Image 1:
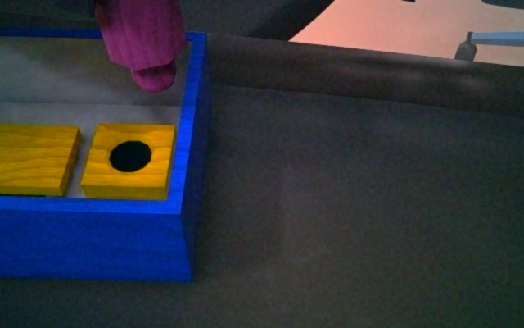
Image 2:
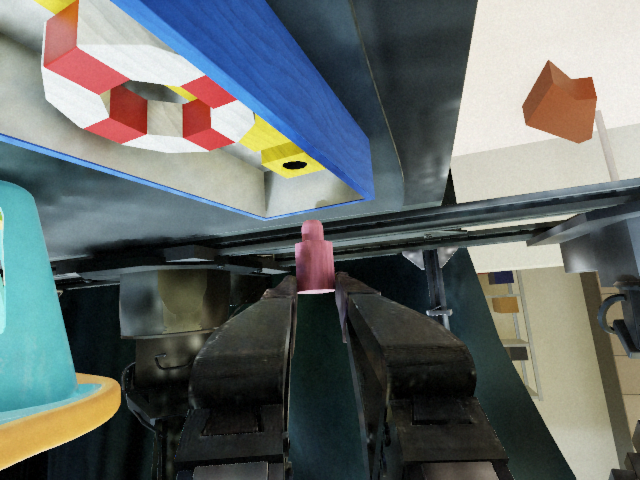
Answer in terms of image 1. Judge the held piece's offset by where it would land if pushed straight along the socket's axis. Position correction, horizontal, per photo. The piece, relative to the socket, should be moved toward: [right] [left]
Left
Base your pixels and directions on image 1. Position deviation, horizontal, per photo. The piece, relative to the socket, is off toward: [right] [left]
Right
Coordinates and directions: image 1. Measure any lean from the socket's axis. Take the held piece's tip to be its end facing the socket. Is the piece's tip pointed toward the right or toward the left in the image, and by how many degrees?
Toward the right, 3°
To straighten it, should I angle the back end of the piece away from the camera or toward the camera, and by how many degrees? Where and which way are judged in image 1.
Toward the camera, 3 degrees
